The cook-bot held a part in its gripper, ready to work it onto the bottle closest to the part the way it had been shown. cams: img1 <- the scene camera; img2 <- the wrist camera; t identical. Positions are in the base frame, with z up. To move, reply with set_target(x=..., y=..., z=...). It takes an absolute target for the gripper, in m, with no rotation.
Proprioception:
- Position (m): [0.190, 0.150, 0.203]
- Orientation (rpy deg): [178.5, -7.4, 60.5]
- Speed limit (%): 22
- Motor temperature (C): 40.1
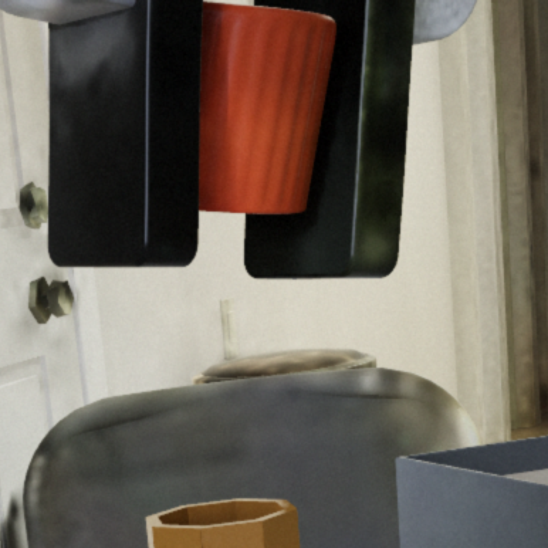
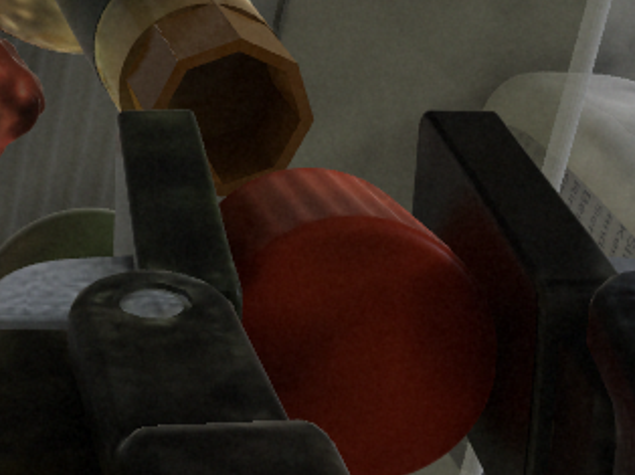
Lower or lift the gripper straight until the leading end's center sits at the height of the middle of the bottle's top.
set_target(x=0.190, y=0.150, z=0.167)
